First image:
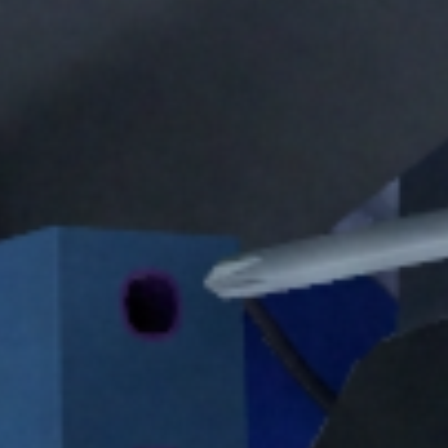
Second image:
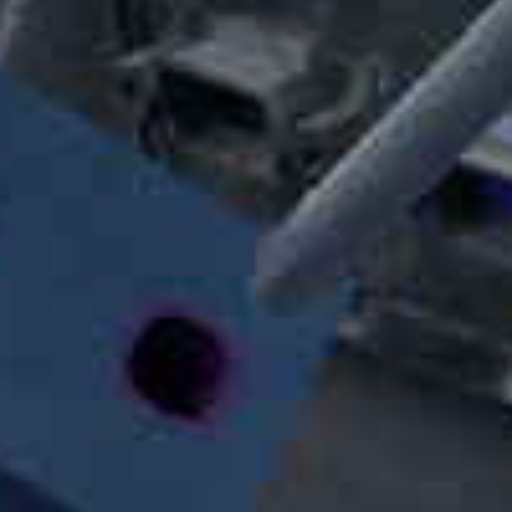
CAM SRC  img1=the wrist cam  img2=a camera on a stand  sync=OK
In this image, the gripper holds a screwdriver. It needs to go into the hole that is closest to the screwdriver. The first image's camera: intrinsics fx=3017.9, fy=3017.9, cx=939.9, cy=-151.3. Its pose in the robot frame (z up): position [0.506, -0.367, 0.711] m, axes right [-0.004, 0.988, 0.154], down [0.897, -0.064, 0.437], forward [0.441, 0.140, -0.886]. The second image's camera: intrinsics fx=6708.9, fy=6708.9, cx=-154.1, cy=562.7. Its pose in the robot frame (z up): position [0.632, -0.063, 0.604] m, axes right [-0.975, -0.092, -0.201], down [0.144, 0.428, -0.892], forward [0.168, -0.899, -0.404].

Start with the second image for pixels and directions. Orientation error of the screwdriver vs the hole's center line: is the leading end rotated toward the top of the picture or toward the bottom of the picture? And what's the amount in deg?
down, 2°
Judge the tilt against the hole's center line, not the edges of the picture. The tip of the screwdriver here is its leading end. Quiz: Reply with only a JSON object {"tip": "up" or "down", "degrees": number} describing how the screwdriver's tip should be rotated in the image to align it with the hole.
{"tip": "up", "degrees": 2}
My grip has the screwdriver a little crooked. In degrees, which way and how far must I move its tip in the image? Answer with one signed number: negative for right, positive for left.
2°
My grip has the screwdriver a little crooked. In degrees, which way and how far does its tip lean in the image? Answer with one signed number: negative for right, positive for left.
-2°
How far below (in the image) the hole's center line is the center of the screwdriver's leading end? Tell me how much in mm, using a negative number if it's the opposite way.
-0.4
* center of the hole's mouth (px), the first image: (151, 304)
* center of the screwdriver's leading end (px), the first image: (211, 282)
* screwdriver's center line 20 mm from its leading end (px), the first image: (340, 255)
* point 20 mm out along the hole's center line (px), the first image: (277, 270)
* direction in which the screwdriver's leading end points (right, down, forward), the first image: [-0.74, 0.22, 0.64]
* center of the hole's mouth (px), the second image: (179, 366)
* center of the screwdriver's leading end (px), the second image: (262, 299)
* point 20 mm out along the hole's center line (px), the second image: (316, 250)
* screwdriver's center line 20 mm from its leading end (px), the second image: (396, 163)
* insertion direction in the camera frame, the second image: [-0.32, 0.28, 0.91]
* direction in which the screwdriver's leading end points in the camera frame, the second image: [-0.29, 0.32, 0.90]
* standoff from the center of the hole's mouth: 10.7 mm
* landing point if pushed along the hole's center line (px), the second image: (190, 361)
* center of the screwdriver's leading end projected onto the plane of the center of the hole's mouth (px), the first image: (145, 300)
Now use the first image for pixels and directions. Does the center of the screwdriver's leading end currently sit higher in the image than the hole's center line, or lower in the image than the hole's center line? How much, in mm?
higher, 0.6 mm
